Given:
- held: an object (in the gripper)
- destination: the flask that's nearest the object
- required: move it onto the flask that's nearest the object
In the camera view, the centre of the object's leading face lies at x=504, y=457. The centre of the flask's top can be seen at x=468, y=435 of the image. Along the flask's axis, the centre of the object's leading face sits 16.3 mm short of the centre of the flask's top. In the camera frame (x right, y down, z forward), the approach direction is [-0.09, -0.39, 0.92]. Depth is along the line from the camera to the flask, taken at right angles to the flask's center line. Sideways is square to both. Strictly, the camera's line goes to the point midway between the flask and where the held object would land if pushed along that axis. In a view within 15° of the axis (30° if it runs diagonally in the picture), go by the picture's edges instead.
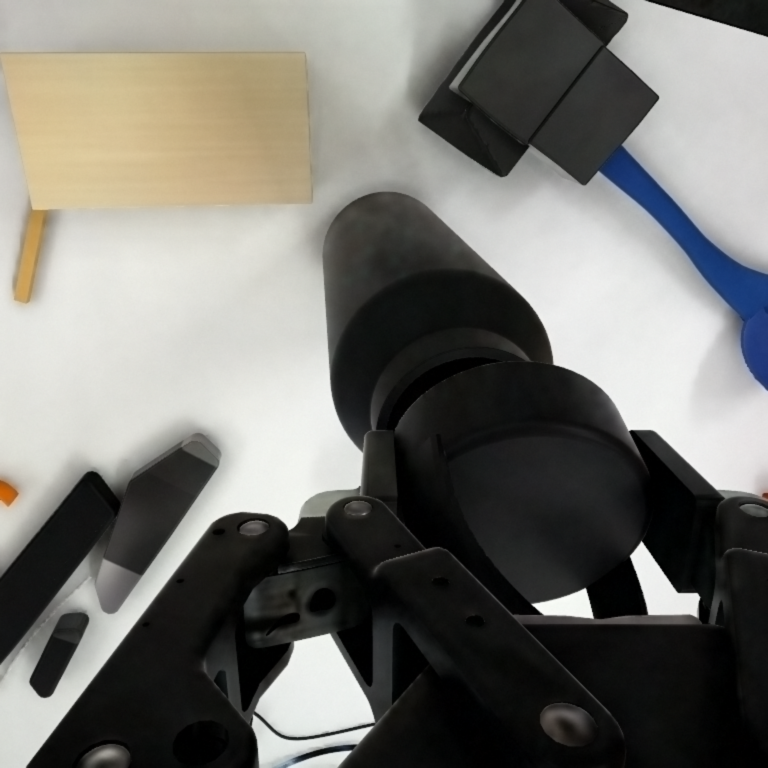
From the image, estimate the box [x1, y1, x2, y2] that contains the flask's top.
[375, 347, 559, 514]
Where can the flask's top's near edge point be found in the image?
x=429, y=357
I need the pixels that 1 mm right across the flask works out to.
3.6
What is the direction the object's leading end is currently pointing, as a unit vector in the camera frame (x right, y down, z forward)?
[-0.01, -0.58, 0.81]
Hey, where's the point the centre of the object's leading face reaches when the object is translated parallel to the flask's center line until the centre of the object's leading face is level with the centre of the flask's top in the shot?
x=489, y=428
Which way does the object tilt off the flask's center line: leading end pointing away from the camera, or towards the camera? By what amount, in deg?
9° towards
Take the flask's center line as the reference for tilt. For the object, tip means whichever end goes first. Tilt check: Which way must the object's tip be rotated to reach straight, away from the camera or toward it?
The tip must be rotated 9° away from the camera.
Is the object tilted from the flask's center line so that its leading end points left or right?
right
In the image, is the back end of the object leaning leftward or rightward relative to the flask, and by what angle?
Leftward, 10°
